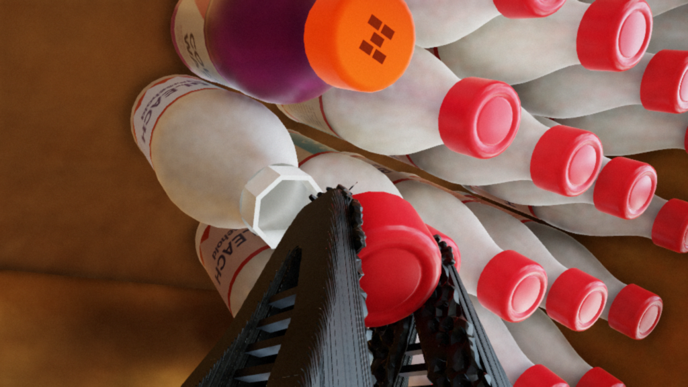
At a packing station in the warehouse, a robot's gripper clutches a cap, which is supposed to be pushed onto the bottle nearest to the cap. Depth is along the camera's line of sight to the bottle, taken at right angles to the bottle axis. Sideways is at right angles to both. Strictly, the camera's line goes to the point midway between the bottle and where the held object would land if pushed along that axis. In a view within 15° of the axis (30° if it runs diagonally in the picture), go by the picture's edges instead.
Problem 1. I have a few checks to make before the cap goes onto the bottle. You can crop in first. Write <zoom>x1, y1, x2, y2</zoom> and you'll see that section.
<zoom>130, 50, 420, 340</zoom>
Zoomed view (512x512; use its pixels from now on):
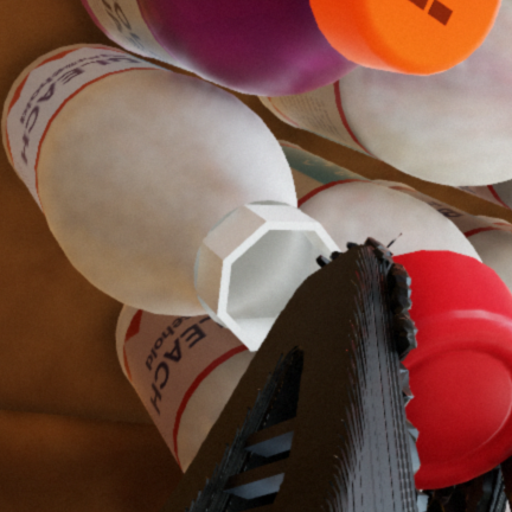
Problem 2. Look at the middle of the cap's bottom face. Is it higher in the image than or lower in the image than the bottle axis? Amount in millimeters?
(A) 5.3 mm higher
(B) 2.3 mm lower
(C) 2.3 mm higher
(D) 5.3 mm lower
A
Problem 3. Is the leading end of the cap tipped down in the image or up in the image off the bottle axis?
up
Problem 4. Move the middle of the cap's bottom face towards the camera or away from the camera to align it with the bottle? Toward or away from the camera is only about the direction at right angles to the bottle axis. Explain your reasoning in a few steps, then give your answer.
Leading end at [415, 342], bottle at [284, 286]
Gap along the axis ≈ 31.1 mm
Pushed straight on, it lands at [318, 272]
Its miss has a component of 17.5 px away from the camera
Scale that way ≈ 5.1 px/mm
Offset = 17.5 / 5.1 = 3.4 mm
Answer: towards
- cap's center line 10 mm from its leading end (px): [437, 388]
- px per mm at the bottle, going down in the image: 6.1
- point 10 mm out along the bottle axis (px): [310, 307]
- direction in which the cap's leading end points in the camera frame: [-0.24, -0.49, 0.84]
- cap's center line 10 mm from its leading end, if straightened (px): [457, 372]
